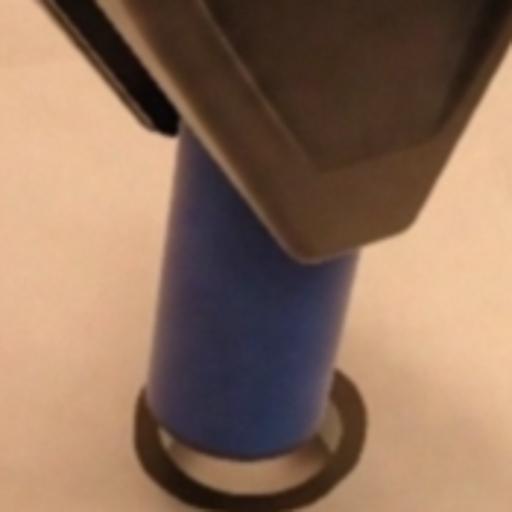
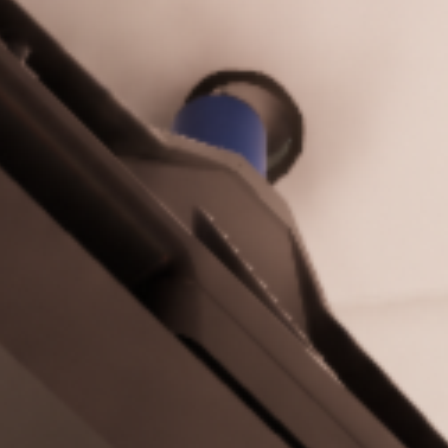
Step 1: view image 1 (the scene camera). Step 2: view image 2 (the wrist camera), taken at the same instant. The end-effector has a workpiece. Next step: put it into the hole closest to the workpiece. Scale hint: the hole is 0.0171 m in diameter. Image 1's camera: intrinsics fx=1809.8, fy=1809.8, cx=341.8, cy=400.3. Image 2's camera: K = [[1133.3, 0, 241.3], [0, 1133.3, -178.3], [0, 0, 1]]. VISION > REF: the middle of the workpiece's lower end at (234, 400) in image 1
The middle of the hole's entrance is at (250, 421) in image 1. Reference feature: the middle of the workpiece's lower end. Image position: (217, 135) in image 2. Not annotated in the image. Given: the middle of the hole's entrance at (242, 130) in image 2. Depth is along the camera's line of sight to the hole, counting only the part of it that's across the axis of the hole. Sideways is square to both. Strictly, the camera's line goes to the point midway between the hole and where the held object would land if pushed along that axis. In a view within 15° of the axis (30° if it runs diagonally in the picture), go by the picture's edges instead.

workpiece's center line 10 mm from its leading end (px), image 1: (249, 318)
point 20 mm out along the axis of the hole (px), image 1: (254, 273)
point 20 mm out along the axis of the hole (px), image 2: (224, 177)
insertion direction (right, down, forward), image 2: [0.13, -0.10, 0.99]
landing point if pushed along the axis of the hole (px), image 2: (223, 121)
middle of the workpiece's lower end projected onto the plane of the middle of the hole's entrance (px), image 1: (234, 448)
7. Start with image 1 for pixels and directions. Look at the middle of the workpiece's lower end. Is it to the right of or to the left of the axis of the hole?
left
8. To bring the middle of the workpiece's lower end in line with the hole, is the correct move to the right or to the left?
right
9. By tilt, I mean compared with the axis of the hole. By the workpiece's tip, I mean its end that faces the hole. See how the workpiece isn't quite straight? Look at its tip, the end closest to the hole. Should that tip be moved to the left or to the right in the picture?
Right
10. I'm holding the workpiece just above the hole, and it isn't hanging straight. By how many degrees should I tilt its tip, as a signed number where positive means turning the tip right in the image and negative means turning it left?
7°
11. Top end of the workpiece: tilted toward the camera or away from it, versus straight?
Away
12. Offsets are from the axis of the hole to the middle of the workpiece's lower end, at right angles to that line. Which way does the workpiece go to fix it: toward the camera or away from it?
Away from the camera, 3.2 mm.
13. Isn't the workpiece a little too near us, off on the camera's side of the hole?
Yes
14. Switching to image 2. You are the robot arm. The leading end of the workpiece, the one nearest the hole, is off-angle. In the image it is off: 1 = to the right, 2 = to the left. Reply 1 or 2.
2
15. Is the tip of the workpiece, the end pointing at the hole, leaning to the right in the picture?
No
